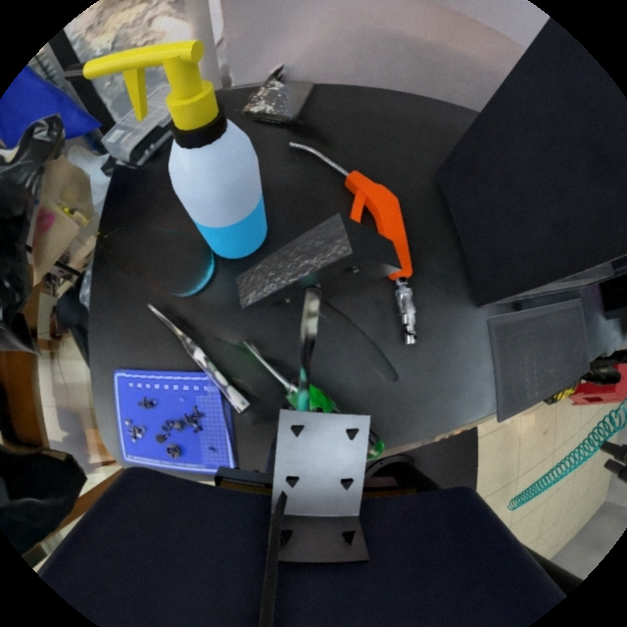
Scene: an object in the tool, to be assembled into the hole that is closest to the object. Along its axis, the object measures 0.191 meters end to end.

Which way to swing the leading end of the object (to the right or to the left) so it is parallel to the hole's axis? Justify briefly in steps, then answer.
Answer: Leading end at [313, 289]
50 mm back along its center line: [304, 358]
If it were straight, that would be at [331, 356]
The difference has a component of 26.0 px to the left
At about 1.42 px/mm, that's 26.0 / 1.42 = 18.3 mm
Its rear end leans asin(18.3 / 50) = 21° that way, so its leading end points to the right
=> Left
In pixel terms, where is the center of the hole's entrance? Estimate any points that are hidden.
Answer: [312, 287]
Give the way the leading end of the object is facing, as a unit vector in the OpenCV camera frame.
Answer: [0.13, -0.97, 0.19]
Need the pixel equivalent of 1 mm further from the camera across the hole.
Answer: 0.3
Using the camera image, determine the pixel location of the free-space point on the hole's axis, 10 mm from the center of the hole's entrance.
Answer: [315, 300]
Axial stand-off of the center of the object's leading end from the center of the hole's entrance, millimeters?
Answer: 4.2 mm
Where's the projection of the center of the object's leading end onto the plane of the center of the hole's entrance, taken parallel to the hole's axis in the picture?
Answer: [312, 284]
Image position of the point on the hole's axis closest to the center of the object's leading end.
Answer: [313, 292]
